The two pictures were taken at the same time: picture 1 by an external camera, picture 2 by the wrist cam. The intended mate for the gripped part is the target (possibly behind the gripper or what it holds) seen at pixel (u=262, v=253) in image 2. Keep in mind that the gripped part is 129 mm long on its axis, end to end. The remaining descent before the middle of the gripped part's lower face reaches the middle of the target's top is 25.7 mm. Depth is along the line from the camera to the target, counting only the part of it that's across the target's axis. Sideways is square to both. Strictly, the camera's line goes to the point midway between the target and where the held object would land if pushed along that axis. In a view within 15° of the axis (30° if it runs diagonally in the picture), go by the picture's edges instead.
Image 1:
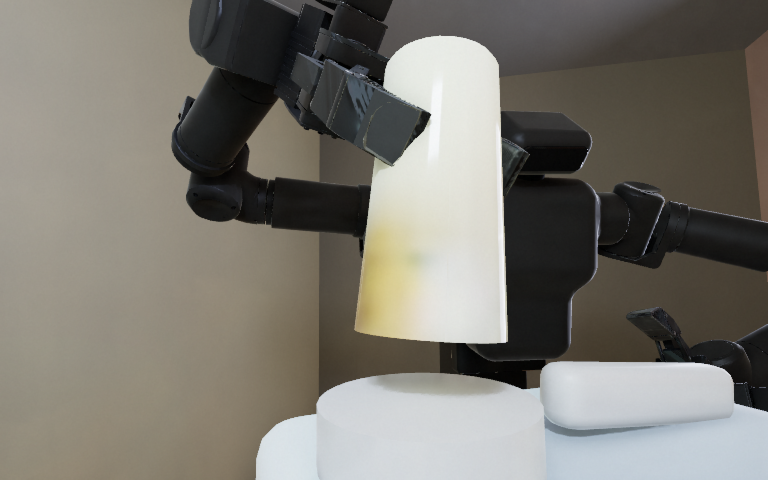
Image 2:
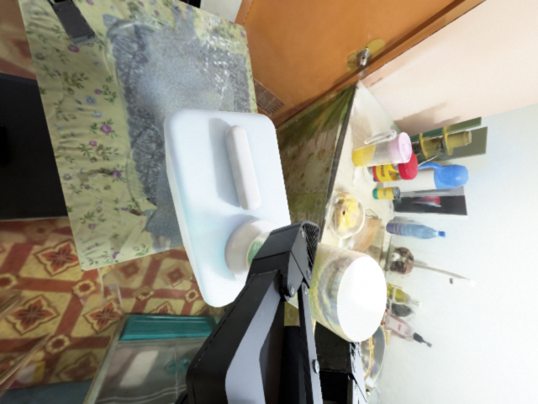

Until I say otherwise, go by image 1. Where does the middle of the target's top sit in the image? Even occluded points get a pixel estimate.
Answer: (427, 394)
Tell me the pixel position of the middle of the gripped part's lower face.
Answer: (429, 334)
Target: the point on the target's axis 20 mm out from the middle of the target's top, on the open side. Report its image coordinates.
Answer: (426, 347)
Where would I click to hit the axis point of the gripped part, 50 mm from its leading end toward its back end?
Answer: (434, 225)
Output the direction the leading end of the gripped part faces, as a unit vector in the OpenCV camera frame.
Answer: [-0.06, 0.99, -0.15]
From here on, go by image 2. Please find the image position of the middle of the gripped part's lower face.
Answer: (270, 257)
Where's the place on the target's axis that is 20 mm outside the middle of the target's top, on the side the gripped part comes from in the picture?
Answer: (269, 257)
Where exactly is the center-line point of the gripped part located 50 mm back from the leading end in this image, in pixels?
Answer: (292, 266)
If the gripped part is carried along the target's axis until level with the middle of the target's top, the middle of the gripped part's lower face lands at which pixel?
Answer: (261, 252)
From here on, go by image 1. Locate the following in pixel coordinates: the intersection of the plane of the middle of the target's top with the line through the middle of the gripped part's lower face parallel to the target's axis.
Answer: (430, 393)
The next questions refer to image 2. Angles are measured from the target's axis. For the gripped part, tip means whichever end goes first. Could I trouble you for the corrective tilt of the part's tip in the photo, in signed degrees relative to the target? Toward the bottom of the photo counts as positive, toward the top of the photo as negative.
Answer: -2°
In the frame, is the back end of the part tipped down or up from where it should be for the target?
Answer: up
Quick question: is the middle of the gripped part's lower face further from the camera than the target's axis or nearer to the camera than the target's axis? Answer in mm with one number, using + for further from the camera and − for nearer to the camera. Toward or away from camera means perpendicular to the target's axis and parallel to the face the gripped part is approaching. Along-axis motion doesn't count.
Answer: -2.3
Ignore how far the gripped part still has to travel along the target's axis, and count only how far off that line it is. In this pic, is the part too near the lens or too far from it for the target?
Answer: Too near
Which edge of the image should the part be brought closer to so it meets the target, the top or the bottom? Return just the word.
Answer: bottom
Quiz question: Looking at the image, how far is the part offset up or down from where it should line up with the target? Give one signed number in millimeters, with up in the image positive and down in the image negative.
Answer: +1.0 mm
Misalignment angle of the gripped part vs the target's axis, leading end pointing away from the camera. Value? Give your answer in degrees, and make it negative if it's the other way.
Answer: 5
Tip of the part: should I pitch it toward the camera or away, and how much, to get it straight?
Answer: Toward, 5°
